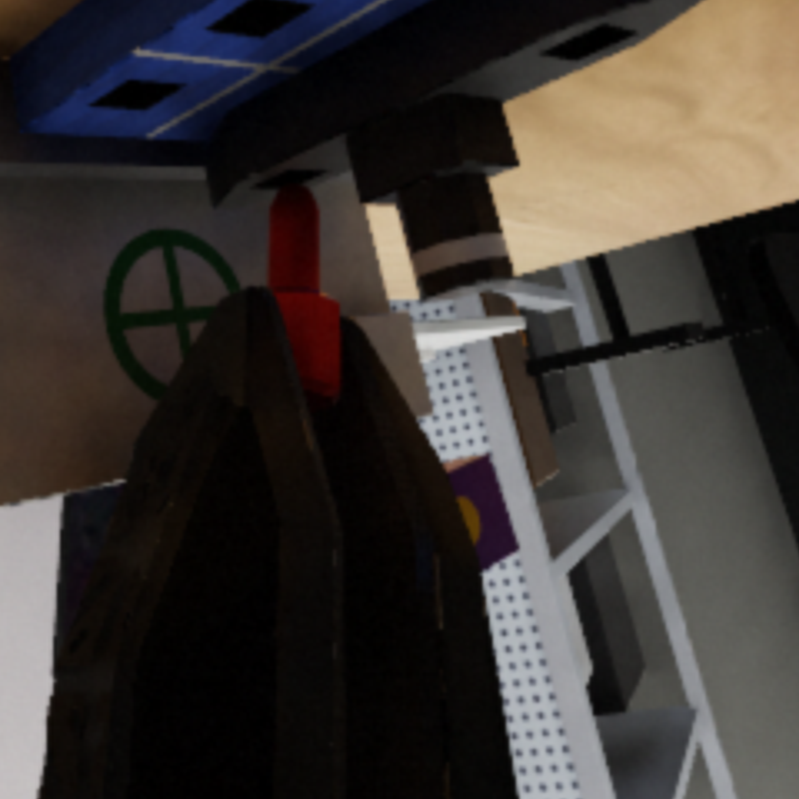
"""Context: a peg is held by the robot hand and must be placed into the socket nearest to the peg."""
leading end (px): (294, 190)
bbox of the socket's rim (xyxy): [247, 169, 330, 189]
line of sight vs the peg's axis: 62 deg
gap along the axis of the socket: 1.6 mm
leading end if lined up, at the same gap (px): (291, 191)
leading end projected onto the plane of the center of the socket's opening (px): (291, 178)
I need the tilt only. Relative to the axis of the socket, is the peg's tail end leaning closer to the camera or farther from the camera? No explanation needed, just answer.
closer
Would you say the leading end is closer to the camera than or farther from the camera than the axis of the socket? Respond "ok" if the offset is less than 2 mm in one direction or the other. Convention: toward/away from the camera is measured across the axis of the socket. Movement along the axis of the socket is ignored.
ok
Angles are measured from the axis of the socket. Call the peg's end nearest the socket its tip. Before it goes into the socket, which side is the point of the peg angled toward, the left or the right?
It's angled toward the right.
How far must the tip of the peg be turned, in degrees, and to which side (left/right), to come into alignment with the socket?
12 degrees, left
